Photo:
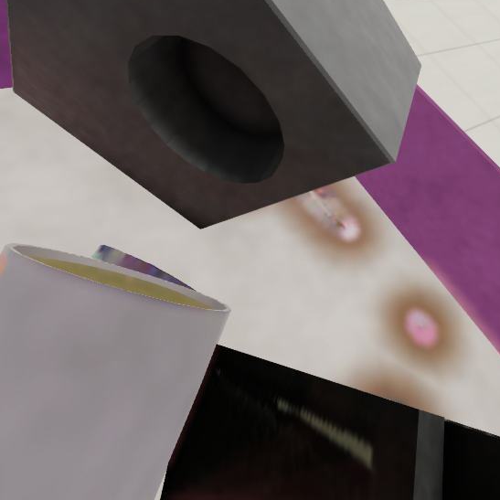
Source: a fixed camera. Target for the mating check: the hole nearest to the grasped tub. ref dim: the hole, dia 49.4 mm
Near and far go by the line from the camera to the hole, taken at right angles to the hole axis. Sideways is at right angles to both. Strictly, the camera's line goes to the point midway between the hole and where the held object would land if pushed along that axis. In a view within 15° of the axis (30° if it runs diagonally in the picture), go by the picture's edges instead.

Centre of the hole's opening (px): (206, 124)
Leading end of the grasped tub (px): (134, 278)
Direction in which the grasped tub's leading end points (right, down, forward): [0.30, -0.91, 0.27]
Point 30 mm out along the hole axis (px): (141, 200)
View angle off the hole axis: 53.7 deg
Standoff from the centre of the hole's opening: 46 mm
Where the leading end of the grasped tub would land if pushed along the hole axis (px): (234, 141)

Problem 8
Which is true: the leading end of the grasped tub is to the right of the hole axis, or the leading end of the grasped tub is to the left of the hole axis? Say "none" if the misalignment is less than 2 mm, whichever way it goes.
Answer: Right

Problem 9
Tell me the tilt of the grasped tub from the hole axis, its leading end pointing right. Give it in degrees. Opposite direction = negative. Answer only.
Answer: -12.7

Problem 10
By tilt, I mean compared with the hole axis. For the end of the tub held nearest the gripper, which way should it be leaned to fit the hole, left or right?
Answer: left

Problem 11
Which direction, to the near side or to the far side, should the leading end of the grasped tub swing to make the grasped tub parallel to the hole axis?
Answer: Far side
